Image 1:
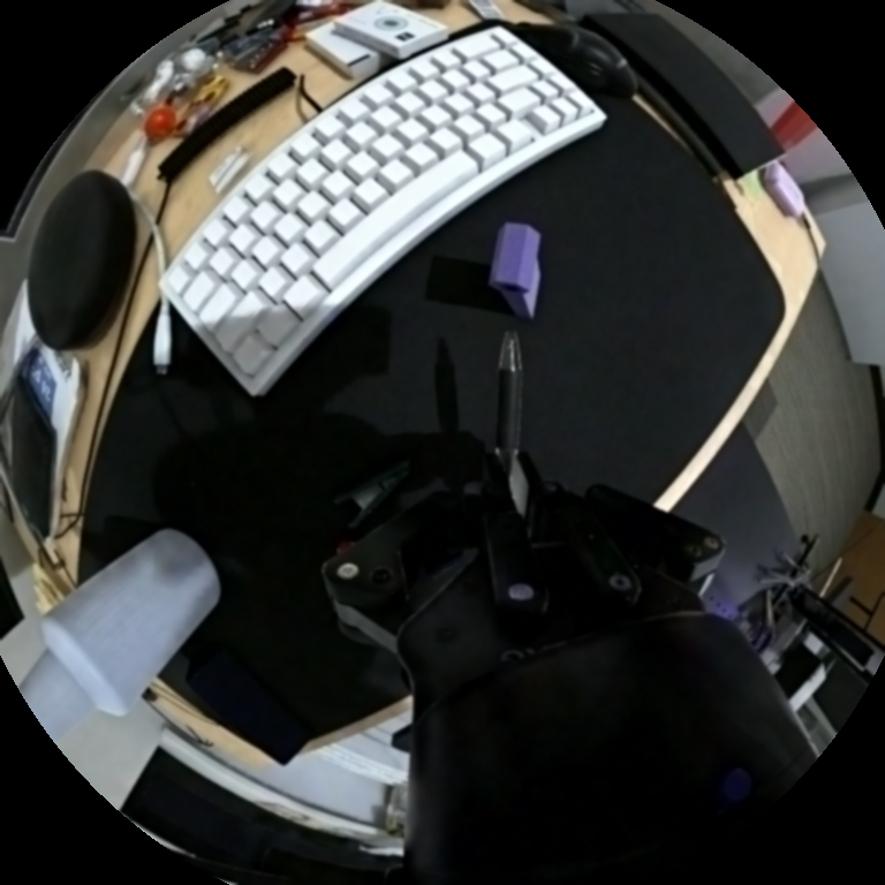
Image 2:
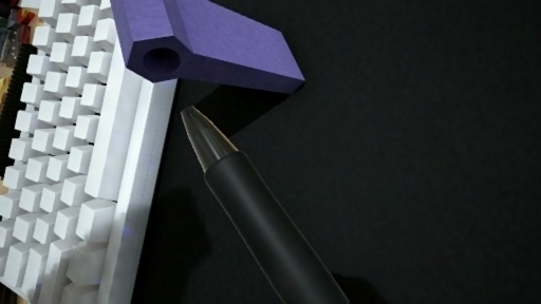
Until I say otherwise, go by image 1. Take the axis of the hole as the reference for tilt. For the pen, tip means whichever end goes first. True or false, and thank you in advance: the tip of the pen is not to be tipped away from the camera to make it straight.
False
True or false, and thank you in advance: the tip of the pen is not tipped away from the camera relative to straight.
True
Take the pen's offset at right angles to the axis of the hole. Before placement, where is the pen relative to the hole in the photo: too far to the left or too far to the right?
It's too far to the right.
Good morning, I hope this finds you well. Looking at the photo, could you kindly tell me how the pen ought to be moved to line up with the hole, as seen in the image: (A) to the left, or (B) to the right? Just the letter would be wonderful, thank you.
A
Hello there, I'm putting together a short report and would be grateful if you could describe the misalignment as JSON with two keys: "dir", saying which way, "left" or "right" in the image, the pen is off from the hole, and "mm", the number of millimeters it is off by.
{"dir": "right", "mm": 4.4}
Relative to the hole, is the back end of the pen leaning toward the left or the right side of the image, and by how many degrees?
Toward the right side, 11 degrees
